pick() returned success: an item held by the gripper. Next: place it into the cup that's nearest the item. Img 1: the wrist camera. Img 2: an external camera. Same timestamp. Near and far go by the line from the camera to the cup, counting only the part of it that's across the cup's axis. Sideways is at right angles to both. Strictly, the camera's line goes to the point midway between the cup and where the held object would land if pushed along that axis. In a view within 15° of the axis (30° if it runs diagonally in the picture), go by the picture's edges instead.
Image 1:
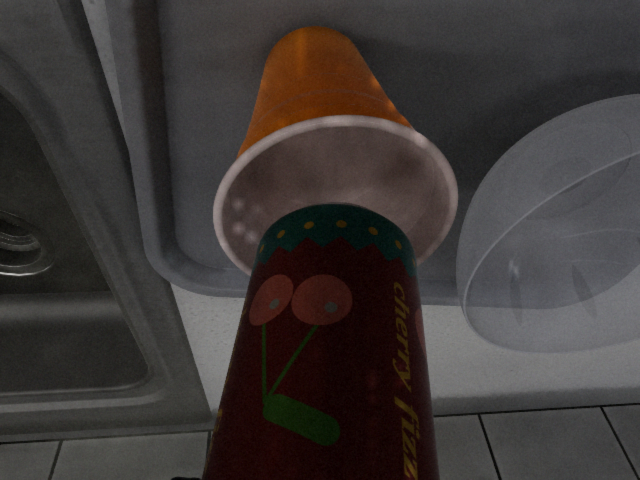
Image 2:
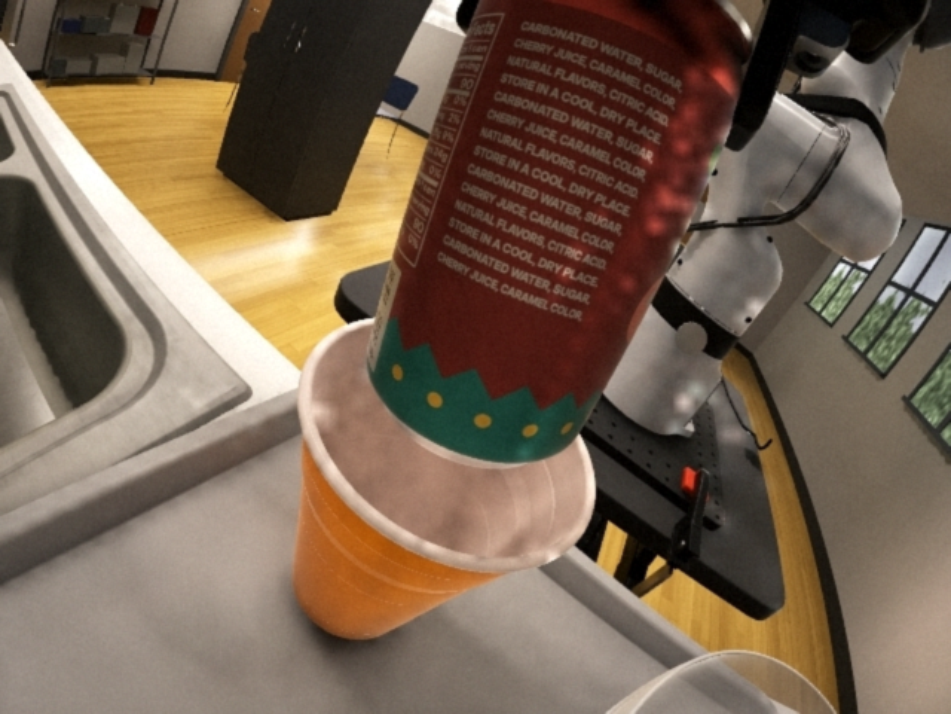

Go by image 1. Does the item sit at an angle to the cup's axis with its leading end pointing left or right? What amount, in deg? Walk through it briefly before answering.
Leading end at (336, 247)
50 mm back along its center line: (328, 371)
If it were straight, that would be at (355, 373)
The difference has a component of 25.9 px left
At about 3.38 px/mm, that's 25.9 / 3.38 = 7.7 mm
Its rear end leans asin(7.7 / 50) = 9° that way, so its leading end points right
=> Right, 9 degrees

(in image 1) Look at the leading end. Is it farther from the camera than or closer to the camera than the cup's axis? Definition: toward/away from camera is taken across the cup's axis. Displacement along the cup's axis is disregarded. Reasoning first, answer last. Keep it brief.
Image 1: leading end at (336, 247), cup at (337, 225)
Image 2: leading end at (466, 406), cup at (463, 418)
Let g be the gap along the axis, d the offset away from image 1's camera, and s the offset to the right in image 1
s ≈ -1.4 mm
In image 1 it looks 8.3 mm out along the axis: 0.72 g + 0.7 d = 8.3
In image 2 it looks 3.1 mm out along the axis: 0.79 g - 0.61 d + 0.05 s = 3.1
Solving: g = 7.3 mm, d = 4.3 mm
=> Farther

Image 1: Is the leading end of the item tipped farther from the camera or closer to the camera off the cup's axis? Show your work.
If it were straight, the item would be seen about 49° from end-on
It's seen about 47° from end-on
Its rear end leans 49 - 47 = 2° closer to the camera, so its leading end points farther from the camera
=> Farther

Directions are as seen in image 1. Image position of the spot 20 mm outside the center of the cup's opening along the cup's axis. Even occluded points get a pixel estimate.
(343, 266)

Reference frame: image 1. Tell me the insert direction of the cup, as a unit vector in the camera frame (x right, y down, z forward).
[-0.08, -0.73, 0.68]

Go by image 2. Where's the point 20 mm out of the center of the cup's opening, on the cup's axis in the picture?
(497, 366)

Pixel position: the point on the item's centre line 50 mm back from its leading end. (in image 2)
(540, 226)

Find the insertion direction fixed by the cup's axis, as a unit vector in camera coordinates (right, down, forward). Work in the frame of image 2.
[-0.45, 0.74, 0.50]

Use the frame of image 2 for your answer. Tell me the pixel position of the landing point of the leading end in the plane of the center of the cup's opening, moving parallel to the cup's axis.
(454, 424)

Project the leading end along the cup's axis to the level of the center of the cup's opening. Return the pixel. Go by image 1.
(334, 233)
